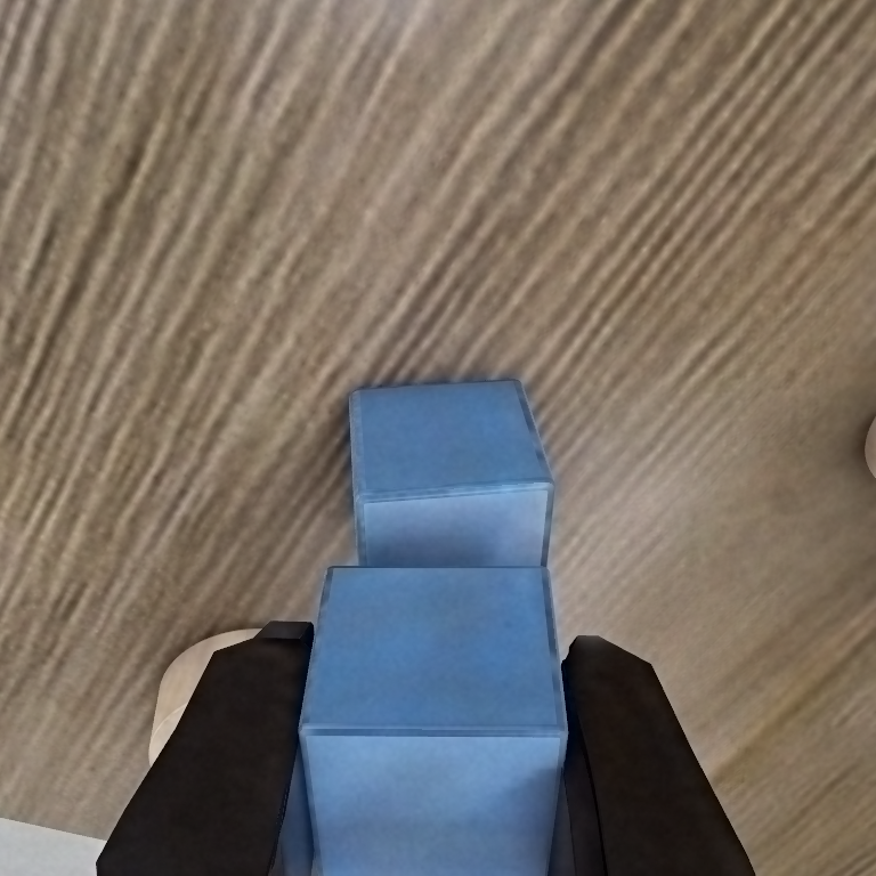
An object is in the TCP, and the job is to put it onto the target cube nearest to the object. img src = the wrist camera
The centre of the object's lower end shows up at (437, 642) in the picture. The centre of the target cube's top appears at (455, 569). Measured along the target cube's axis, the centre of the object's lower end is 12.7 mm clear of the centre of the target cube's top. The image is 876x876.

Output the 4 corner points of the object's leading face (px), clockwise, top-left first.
(324, 561), (550, 563), (537, 714), (339, 712)
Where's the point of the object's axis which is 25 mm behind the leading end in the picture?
(433, 800)
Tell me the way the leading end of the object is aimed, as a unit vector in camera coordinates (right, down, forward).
[0.02, -0.57, 0.82]
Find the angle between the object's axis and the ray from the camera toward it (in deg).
47 degrees
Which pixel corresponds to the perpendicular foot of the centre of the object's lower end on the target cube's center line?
(465, 632)
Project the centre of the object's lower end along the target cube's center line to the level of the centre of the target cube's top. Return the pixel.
(429, 579)
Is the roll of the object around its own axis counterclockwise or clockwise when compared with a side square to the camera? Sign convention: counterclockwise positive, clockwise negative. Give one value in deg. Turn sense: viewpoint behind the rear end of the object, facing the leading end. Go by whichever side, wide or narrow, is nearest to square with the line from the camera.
1
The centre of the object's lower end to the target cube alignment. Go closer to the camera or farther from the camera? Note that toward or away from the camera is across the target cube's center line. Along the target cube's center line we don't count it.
Closer
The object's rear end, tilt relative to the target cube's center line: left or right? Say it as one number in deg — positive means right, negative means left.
-7
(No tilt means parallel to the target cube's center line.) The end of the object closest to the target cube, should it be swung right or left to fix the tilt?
It should be swung left.
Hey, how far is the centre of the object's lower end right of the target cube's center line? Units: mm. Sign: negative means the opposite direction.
-4
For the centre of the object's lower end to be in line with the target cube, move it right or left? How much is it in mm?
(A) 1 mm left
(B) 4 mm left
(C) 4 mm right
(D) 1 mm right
C
